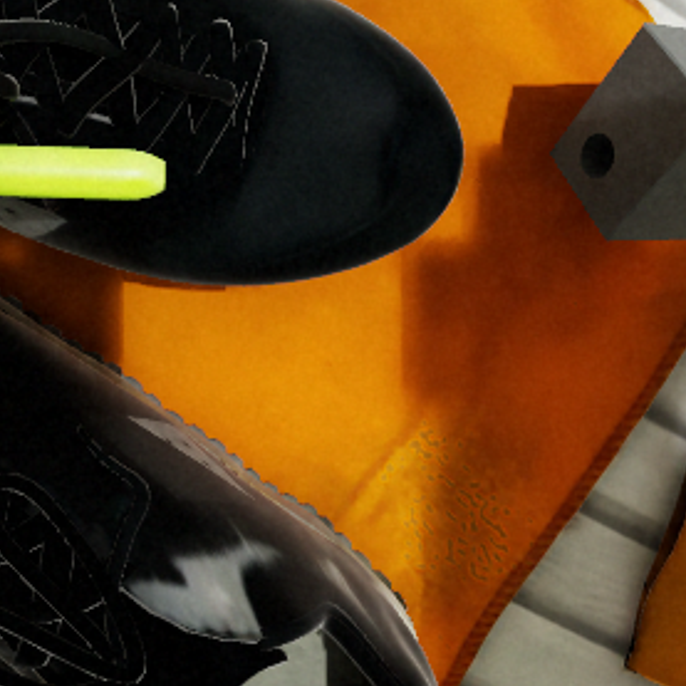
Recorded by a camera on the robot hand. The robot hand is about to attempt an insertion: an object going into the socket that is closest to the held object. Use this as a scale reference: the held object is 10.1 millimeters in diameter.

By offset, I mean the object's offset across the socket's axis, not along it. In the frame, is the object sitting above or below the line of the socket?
Below
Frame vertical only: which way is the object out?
Toward the bottom
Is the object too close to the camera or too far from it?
Too close
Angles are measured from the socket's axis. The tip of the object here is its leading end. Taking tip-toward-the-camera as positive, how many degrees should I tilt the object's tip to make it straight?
-15 degrees
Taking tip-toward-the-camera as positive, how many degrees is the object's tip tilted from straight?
15 degrees
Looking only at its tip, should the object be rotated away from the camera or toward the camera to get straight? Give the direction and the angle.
Away from the camera, 15°
